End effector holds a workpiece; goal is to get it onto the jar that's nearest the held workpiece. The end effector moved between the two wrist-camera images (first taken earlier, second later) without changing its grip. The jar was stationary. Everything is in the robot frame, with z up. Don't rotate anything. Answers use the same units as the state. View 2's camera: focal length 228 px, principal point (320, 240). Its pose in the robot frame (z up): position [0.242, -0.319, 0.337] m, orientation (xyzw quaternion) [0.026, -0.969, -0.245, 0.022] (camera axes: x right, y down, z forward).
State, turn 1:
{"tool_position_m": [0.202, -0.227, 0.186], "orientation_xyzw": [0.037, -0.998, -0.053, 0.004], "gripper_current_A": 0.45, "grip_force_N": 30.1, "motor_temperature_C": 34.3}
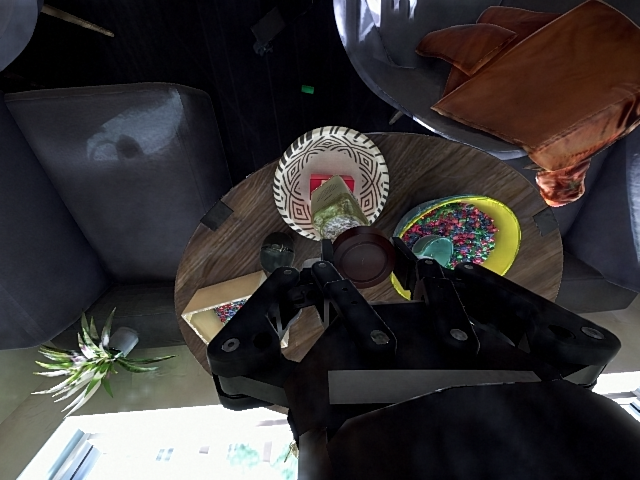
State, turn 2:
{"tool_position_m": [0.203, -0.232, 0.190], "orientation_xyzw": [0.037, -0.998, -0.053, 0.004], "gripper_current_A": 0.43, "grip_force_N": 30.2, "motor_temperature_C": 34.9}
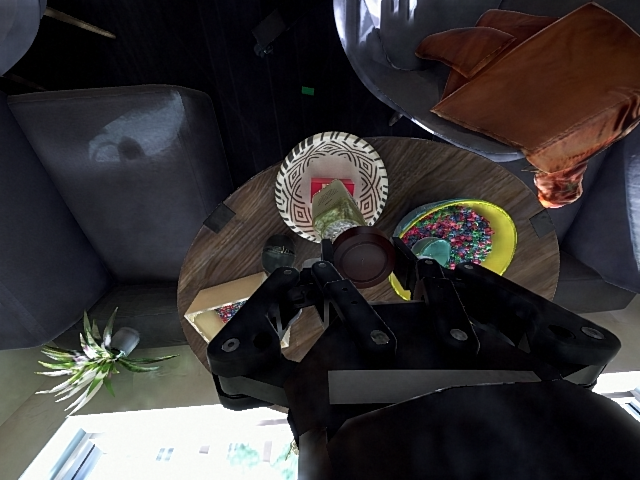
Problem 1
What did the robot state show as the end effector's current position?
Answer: [0.203, -0.232, 0.190]
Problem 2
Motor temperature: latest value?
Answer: 34.9 C
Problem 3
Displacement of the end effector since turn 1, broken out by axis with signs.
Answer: [0.001, -0.005, 0.004]
